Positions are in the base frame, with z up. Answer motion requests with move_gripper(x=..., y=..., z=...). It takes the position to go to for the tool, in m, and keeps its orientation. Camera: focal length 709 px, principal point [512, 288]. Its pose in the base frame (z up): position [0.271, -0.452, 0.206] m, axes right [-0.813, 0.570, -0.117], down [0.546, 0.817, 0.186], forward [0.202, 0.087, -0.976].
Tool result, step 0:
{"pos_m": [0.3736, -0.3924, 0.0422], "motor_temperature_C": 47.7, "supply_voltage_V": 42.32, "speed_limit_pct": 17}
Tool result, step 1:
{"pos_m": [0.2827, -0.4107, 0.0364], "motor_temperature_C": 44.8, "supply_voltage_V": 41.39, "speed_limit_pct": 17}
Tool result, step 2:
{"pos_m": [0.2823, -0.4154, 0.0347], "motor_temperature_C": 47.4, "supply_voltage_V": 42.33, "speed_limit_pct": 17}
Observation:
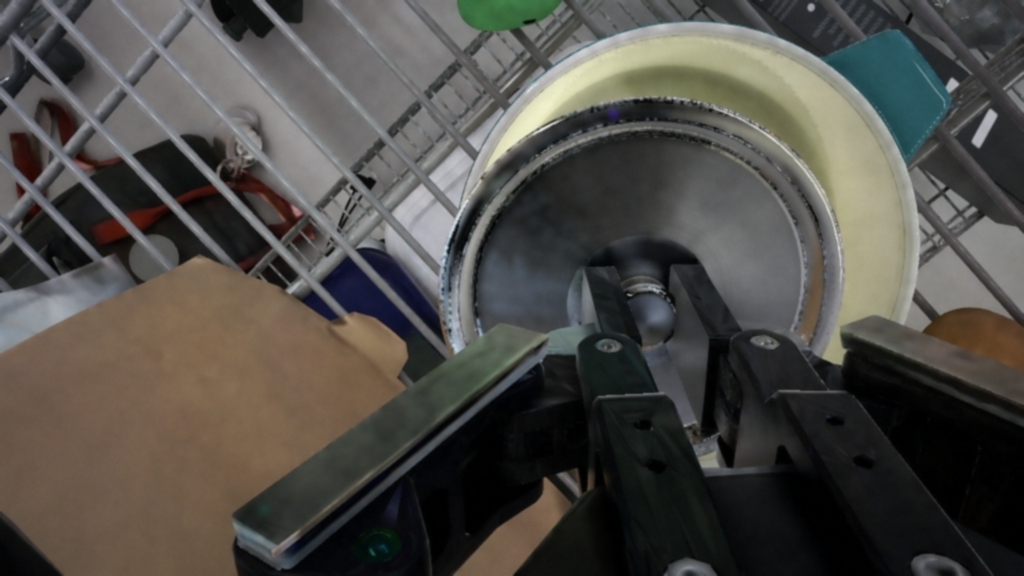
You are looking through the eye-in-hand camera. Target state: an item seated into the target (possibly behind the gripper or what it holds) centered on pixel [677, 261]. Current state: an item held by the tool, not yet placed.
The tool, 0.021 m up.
move_gripper(x=0.2823, y=-0.4154, z=0.0557)
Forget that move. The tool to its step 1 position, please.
move_gripper(x=0.2827, y=-0.4107, z=0.0364)
